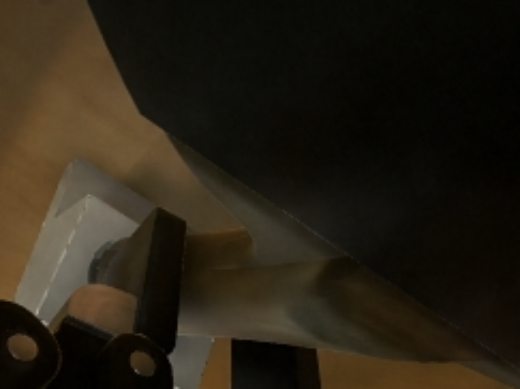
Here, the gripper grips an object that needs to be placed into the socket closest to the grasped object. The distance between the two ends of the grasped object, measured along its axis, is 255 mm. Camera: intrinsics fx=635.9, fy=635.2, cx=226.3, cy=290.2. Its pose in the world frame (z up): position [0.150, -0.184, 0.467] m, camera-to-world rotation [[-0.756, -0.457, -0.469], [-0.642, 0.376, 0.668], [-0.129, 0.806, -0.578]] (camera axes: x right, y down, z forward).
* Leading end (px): (152, 286)
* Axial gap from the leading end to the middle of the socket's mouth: 0.005 m

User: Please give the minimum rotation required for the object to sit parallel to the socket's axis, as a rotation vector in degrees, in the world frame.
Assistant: [14, 0, -2]
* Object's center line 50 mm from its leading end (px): (248, 287)
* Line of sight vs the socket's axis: 32°

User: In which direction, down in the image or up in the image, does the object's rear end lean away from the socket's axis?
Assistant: Down

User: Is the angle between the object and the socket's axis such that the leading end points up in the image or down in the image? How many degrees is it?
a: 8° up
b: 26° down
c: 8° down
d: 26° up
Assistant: a

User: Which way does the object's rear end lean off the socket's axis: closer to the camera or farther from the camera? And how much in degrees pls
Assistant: Closer, 11°
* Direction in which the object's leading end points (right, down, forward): [-0.49, -0.01, 0.87]

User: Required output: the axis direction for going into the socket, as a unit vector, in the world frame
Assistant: [0.00, 0.97, -0.22]
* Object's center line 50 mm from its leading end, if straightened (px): (274, 240)
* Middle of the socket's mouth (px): (143, 289)
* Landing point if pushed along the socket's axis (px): (144, 289)

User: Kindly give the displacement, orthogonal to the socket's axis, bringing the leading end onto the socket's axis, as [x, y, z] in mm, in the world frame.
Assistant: [0.1, 0.0, 0.0]
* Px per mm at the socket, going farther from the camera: 3.1
